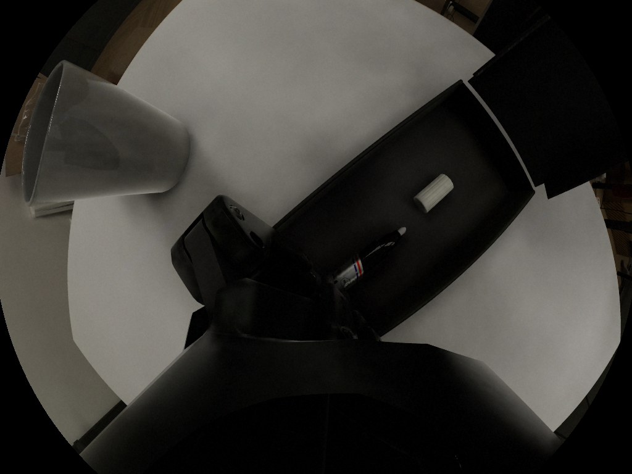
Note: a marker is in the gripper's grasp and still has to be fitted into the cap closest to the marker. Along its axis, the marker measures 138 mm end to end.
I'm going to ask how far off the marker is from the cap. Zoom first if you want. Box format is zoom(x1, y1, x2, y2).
zoom(350, 180, 450, 280)
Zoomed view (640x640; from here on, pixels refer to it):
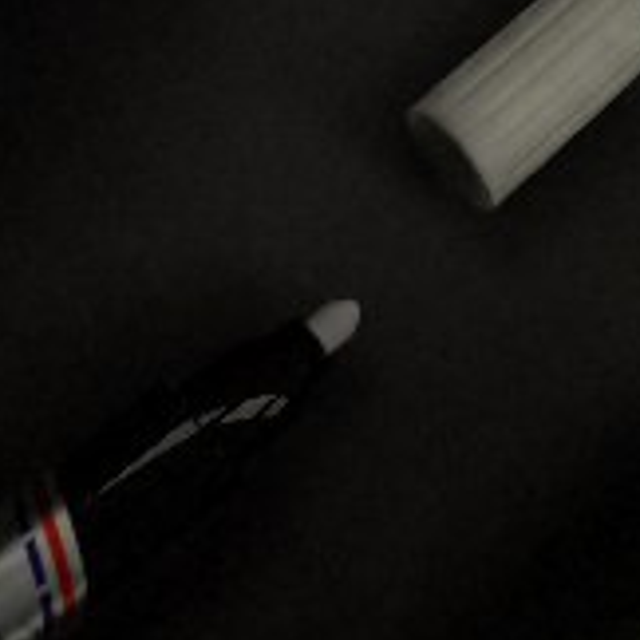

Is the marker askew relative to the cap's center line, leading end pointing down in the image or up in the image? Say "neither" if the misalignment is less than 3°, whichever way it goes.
neither

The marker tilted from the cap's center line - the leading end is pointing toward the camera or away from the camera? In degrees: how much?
1° toward

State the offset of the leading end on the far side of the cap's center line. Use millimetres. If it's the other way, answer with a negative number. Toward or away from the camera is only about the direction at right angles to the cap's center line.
+2

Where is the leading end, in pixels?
[358, 303]

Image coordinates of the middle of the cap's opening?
[447, 162]

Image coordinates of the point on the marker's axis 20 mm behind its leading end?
[212, 425]

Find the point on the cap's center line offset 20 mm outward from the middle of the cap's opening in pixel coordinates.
[307, 282]

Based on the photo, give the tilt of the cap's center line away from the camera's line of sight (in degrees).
74

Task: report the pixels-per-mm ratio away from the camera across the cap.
2.6

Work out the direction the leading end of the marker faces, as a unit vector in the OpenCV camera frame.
[0.75, -0.63, -0.18]

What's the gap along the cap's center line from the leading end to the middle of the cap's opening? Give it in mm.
17 mm

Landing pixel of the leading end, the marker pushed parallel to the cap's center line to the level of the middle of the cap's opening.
[475, 202]
